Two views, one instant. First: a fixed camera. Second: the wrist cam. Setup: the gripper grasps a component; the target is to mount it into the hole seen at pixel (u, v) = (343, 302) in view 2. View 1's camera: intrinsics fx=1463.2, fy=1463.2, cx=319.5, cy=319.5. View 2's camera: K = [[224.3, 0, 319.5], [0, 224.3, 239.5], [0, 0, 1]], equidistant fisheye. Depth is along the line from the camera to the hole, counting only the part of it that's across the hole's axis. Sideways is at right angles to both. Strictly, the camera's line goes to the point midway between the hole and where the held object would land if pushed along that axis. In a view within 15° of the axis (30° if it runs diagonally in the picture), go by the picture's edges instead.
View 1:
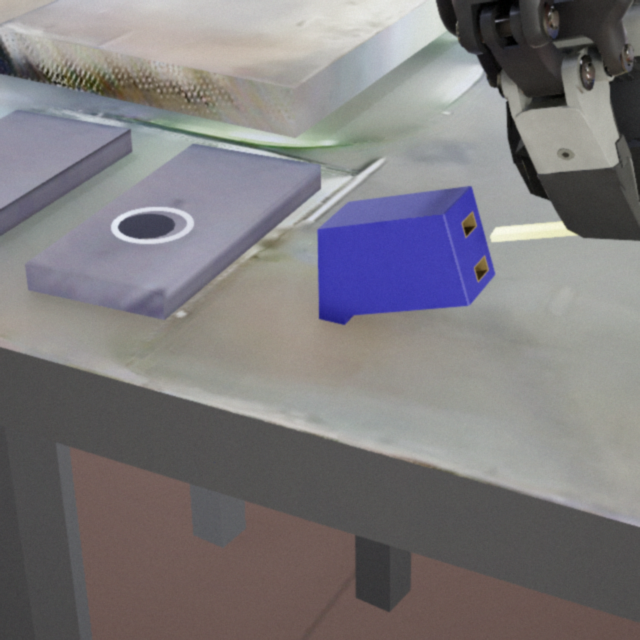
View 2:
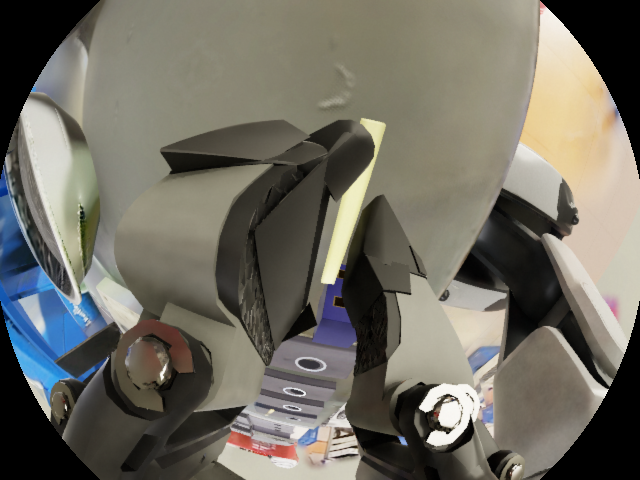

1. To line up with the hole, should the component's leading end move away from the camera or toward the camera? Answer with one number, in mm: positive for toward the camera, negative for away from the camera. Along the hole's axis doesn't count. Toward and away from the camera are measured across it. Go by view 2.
+5

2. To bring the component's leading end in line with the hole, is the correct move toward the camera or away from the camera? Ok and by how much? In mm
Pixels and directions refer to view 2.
5 mm toward

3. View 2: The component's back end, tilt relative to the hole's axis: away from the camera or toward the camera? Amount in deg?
1.4° away

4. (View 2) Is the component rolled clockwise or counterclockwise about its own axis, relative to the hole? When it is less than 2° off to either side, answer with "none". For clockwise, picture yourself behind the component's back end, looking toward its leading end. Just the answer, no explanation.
counterclockwise

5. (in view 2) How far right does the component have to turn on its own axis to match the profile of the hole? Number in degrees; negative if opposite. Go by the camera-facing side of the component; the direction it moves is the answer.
-5.9

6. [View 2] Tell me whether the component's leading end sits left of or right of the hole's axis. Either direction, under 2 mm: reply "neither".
left

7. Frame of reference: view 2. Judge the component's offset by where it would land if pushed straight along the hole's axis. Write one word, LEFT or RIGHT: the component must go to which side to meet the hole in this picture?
RIGHT
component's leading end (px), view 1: (493, 234)
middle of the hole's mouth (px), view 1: (469, 224)
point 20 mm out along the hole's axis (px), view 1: (535, 216)
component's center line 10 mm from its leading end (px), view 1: (526, 231)
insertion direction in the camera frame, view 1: [-0.85, 0.07, 0.52]
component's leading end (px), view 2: (327, 281)
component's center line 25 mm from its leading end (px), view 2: (339, 243)
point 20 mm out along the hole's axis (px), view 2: (356, 279)
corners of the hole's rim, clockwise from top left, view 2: (335, 296), (353, 300), (352, 308), (334, 305)
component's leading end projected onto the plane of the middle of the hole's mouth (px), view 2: (326, 284)
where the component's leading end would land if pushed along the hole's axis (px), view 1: (486, 235)

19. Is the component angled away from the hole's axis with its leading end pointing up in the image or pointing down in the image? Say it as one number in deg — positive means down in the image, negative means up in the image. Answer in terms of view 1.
-1.3

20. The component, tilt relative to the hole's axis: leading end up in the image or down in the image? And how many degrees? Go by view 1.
1.3° up
